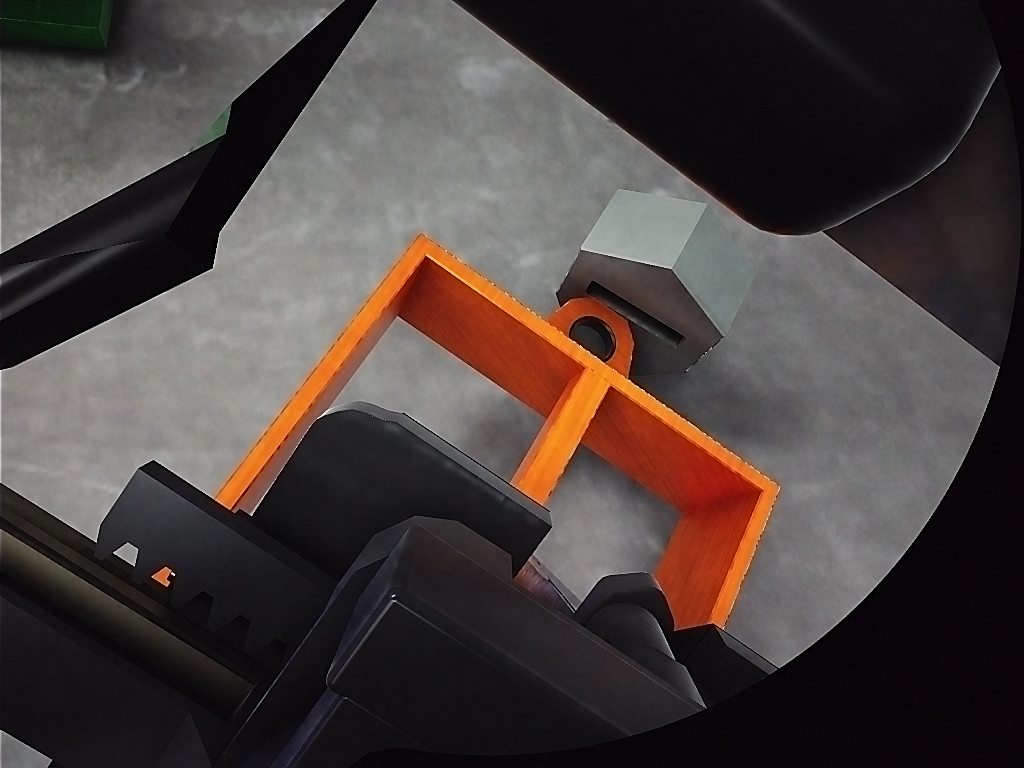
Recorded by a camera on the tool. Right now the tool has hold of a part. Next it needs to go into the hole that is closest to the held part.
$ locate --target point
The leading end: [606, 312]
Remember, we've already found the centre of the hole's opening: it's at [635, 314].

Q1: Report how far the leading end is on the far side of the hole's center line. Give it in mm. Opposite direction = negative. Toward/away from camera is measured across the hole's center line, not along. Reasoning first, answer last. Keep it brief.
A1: Leading end at [606, 312], hole at [635, 314]
Gap along the axis ≈ 1.1 mm
Pushed straight in, it lands at [608, 309]
Its miss has a component of 8.5 px farther from the camera
Scale that way ≈ 1.98 px/mm
Offset = 8.5 / 1.98 = 4.3 mm
=> 4.3
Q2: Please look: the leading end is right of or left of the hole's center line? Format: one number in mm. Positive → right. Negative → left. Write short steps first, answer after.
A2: Leading end at [606, 312], hole at [635, 314]
Gap along the axis ≈ 1.1 mm
Pushed straight in, it lands at [608, 309]
Its miss has a component of 25.6 px left
Scale that way ≈ 3.54 px/mm
Offset = 25.6 / 3.54 = 7.2 mm
=> -7.2
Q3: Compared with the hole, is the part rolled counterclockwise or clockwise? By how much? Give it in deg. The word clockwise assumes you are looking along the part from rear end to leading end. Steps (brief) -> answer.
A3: Across its leading end, its midline runs from [585, 297] to [627, 327]
Matched to the hole, that would run from [584, 298] to [629, 326]
So it's rolled about 7° clockwise
=> clockwise, 7°
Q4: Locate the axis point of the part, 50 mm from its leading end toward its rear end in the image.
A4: [523, 453]
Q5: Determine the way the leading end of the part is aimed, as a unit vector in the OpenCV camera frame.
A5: [0.48, -0.77, 0.42]
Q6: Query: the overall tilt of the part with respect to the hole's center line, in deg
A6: 0°
